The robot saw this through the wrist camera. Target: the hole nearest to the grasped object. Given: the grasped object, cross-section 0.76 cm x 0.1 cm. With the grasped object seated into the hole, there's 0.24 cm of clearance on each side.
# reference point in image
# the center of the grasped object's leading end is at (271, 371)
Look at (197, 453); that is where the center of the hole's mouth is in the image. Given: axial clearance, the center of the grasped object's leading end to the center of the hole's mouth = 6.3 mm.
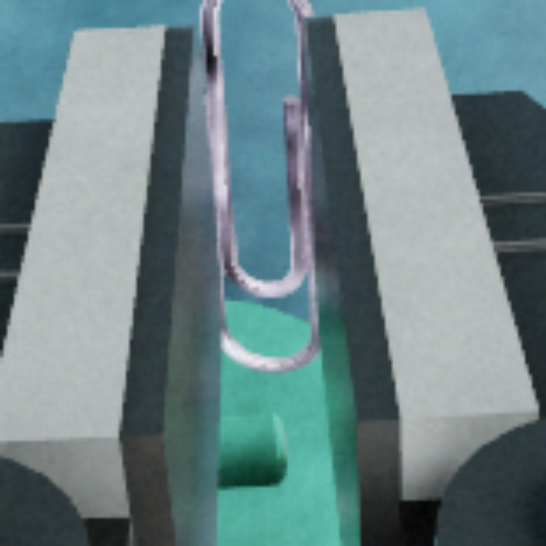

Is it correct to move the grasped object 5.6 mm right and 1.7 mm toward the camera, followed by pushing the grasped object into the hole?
No. That move goes the wrong way. Tilt the grasped object's tail end 15.5° toward the camera, pivoting on its leading end. Roll it 12.8° counterclockwise, as seen from its tail end. Move the grasped object 5.6 mm left and 1.7 mm toward the camera. Then guide it straight in.
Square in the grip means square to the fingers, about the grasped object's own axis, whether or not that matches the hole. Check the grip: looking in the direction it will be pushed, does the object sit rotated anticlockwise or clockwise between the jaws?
It sits rotated clockwise between the jaws.
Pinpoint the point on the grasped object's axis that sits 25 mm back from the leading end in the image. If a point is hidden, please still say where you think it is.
(248, 31)
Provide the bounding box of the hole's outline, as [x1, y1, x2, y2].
[106, 412, 289, 496]
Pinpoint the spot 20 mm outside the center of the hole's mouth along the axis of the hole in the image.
(169, 270)
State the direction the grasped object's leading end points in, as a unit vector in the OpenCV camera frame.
[0.06, 0.83, 0.56]
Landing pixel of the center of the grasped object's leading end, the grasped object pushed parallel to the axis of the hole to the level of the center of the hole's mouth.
(275, 423)
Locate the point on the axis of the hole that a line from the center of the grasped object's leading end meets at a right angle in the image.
(189, 402)
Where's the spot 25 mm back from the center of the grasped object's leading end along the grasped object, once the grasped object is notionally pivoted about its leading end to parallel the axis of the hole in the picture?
(250, 102)
